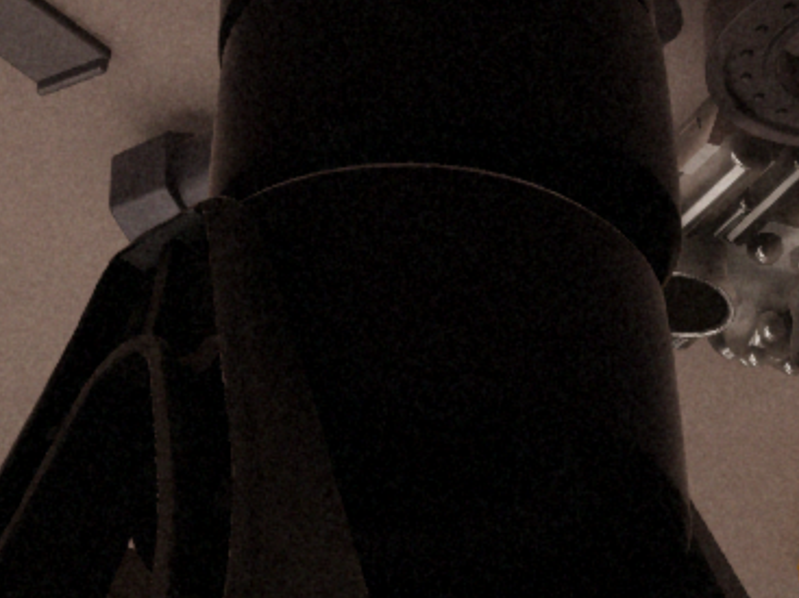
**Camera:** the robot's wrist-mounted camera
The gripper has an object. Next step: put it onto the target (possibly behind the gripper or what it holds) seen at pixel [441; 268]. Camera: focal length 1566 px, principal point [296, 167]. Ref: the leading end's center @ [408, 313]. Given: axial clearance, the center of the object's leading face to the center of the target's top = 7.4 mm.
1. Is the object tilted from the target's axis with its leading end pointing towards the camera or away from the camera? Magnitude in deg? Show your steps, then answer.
Leading end at [408, 313]
20 mm back along its center line: [405, 516]
If it were straight, that would be at [406, 525]
The difference has a component of 8.1 px towards the camera
At about 4.82 px/mm, that's 8.1 / 4.82 = 1.7 mm
Its tail end leans asin(1.7 / 20) = 5° that way, so its leading end points away from the camera
So: Away, 5 degrees
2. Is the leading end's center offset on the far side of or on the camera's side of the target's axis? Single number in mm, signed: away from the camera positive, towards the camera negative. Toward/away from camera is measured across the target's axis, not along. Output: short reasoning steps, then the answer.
Leading end at [408, 313], target at [441, 268]
Gap along the axis ≈ 7.4 mm
Pushed straight on, it lands at [409, 243]
Its miss has a component of 24.5 px towards the camera
Scale that way ≈ 5.7 px/mm
Offset = 24.5 / 5.7 = 4.3 mm
So: -4.3
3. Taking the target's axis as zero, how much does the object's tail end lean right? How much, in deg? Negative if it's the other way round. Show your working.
Leading end at [408, 313]
20 mm back along its center line: [405, 516]
If it were straight, that would be at [406, 525]
The difference has a component of 0.9 px left
At about 12.28 px/mm, that's 0.9 / 12.28 = 0.1 mm
Its tail end leans asin(0.1 / 20) = 0° that way
So: 0
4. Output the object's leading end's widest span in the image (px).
502 px
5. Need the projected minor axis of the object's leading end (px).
287 px
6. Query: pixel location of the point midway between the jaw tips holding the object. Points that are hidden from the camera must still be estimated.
[411, 361]
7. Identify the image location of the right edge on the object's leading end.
[661, 317]
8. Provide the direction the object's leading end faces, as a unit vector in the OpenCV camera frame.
[0.06, -0.76, 0.64]
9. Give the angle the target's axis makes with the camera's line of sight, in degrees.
58 degrees
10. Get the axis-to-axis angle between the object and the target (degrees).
5 degrees
